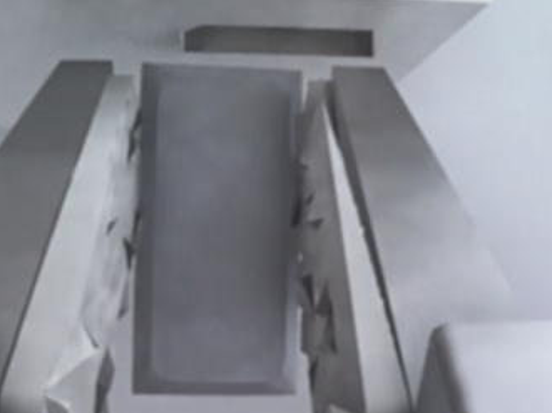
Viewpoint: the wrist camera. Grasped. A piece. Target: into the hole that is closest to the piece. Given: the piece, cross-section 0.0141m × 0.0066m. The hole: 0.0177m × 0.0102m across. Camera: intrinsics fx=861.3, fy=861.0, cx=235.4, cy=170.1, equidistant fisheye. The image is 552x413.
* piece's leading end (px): [221, 69]

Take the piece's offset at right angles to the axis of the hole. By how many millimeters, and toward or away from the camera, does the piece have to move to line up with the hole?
2.2 mm toward the camera.

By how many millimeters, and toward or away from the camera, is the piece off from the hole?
2.2 mm away from the camera.
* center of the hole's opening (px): [283, 41]

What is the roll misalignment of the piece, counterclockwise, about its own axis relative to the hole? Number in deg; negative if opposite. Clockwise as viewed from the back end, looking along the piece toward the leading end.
-6

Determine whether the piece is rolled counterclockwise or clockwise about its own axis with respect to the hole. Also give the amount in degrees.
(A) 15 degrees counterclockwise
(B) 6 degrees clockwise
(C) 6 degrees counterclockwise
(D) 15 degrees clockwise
B
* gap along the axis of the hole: 2.1 mm
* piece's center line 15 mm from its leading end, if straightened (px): [217, 239]
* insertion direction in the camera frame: [0.02, -1.00, 0.09]
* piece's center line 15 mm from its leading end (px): [217, 239]

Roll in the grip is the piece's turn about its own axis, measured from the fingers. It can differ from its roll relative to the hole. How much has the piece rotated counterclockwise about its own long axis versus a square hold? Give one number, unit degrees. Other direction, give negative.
-7
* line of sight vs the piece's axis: 77 degrees
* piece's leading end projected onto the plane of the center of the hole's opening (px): [221, 46]
